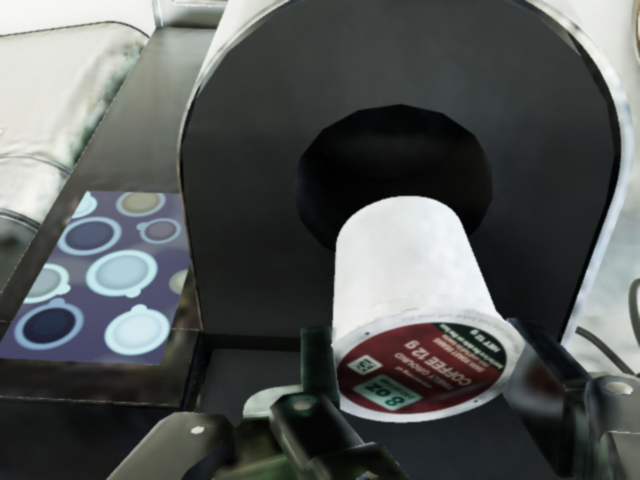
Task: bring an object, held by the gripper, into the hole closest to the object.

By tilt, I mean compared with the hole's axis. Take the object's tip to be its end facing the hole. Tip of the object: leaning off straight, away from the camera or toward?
Toward

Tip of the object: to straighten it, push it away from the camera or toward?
Away

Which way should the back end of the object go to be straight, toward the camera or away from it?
Toward the camera, by 7°.

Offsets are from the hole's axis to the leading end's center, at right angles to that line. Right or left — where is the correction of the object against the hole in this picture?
Left

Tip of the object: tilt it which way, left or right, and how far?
4° to the right

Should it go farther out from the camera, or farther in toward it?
Farther in toward the camera, 12.8 mm.

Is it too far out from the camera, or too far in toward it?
Too far out from the camera, 12.8 mm.

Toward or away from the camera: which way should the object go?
Toward the camera
